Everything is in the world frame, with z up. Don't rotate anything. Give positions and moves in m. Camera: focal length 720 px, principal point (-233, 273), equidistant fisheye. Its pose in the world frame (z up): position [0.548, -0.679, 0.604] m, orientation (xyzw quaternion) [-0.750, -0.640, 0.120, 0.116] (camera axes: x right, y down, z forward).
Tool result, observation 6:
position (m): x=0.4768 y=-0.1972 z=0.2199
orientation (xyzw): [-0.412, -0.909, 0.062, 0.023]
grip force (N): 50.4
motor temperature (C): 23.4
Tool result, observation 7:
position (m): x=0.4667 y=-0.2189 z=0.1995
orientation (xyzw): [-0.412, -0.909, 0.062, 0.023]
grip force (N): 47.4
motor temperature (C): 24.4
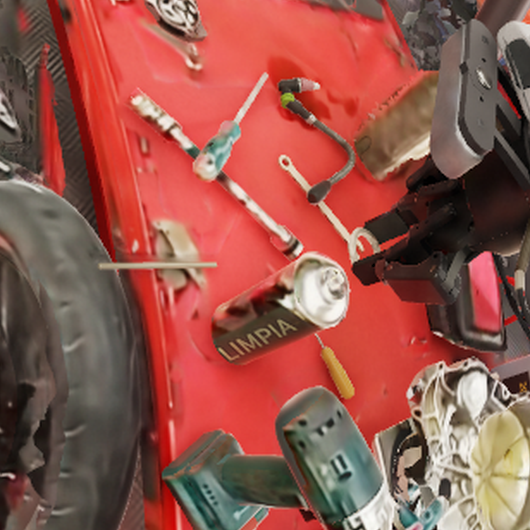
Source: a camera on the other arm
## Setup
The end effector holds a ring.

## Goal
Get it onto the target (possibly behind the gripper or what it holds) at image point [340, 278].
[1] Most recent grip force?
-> 47.4 N

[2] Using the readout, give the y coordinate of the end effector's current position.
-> -0.2189
